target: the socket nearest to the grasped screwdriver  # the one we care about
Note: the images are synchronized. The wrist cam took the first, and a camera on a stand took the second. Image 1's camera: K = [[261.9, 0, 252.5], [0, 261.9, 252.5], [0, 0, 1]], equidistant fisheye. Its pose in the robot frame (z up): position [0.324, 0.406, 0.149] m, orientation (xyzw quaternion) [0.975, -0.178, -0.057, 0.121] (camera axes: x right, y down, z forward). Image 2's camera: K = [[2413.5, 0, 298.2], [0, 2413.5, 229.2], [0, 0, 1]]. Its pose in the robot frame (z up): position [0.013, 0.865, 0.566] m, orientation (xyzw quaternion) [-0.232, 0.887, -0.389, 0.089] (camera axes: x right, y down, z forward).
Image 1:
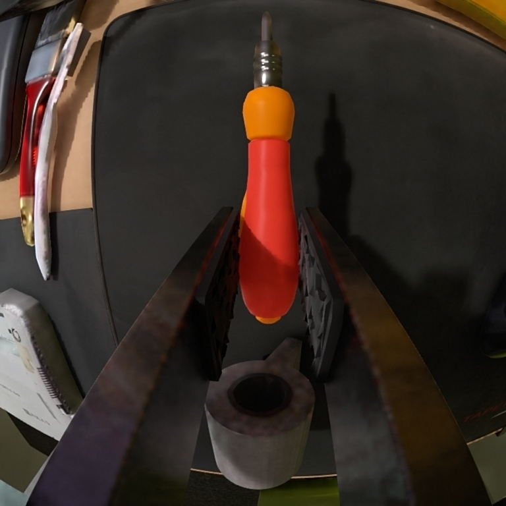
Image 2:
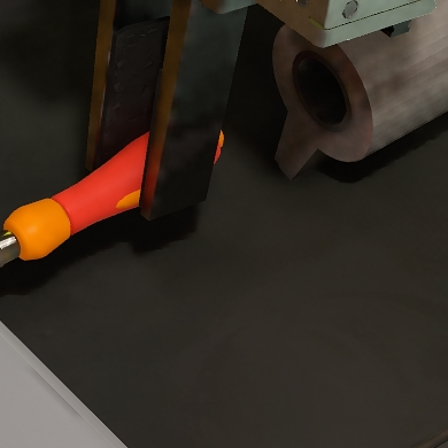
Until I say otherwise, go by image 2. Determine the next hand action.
Move the grasped screwdriver 4.4 mm down in the image. Then slide it straight in.
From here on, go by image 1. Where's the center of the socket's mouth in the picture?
(259, 392)
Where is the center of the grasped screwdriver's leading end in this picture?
(268, 321)
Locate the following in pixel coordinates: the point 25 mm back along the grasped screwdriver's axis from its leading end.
(269, 255)
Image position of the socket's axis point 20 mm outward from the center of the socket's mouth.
(259, 359)
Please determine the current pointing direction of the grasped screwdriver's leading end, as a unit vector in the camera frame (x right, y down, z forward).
[0.01, 0.97, 0.25]
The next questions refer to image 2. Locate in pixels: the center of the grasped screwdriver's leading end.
(218, 131)
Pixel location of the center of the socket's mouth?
(321, 92)
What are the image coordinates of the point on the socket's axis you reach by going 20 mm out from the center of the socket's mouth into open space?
(275, 117)
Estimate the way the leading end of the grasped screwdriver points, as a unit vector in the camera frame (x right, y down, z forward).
[0.76, -0.44, 0.48]
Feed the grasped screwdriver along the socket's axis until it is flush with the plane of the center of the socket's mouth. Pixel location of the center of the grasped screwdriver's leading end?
(315, 80)
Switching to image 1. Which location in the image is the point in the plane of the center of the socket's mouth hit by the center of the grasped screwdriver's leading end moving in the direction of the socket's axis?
(266, 397)
